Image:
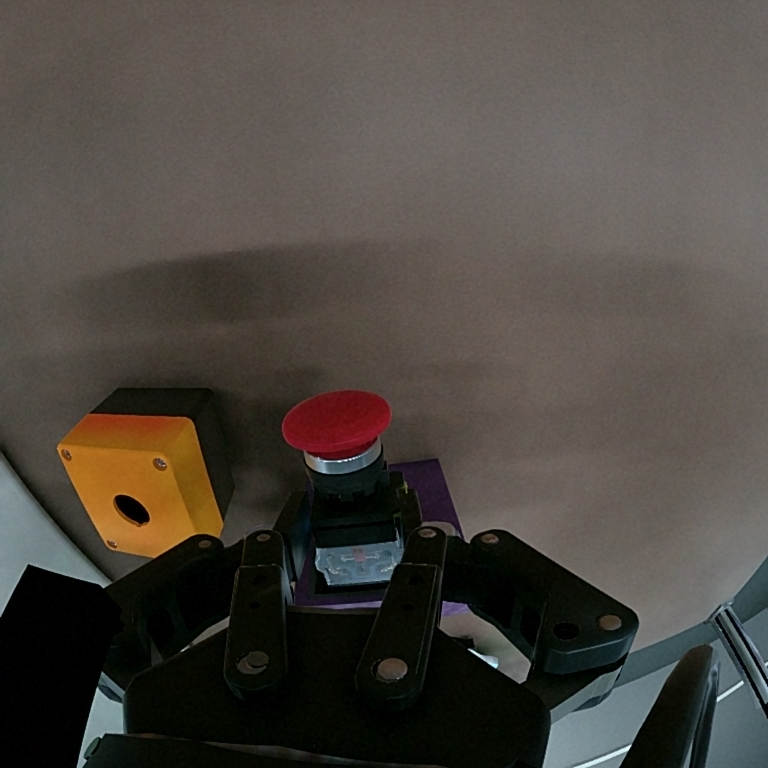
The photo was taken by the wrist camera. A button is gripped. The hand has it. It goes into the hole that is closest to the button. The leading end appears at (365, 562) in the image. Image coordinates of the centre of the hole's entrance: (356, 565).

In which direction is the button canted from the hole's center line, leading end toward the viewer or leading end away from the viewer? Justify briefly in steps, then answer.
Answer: If it were straight, the button would be seen about 37° from end-on
It's seen about 42° from end-on
Its back end leans 42 - 37 = 5° away from the viewer, so its leading end points toward the viewer
Answer: toward
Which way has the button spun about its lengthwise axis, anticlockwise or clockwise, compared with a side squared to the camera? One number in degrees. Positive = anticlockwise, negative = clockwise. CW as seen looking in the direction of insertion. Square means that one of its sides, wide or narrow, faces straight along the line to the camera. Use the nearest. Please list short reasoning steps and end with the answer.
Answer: Across its leading end, its midline runs from (330, 565) to (400, 558)
Square to the camera, that would run from (330, 568) to (399, 555)
So it's rolled about 8° clockwise
Answer: -8
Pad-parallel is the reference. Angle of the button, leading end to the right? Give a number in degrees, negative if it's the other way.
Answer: +5
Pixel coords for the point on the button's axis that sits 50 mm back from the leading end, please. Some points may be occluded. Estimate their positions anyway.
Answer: (347, 475)
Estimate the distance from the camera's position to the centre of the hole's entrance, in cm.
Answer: 18.3 cm
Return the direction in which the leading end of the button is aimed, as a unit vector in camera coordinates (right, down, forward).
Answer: [0.11, 0.92, 0.37]
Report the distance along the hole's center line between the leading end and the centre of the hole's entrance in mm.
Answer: 1.7 mm
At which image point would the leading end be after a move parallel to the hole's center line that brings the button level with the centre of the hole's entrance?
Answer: (365, 564)
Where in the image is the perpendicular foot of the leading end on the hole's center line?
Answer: (355, 563)
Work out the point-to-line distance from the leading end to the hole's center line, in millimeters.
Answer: 4.5 mm
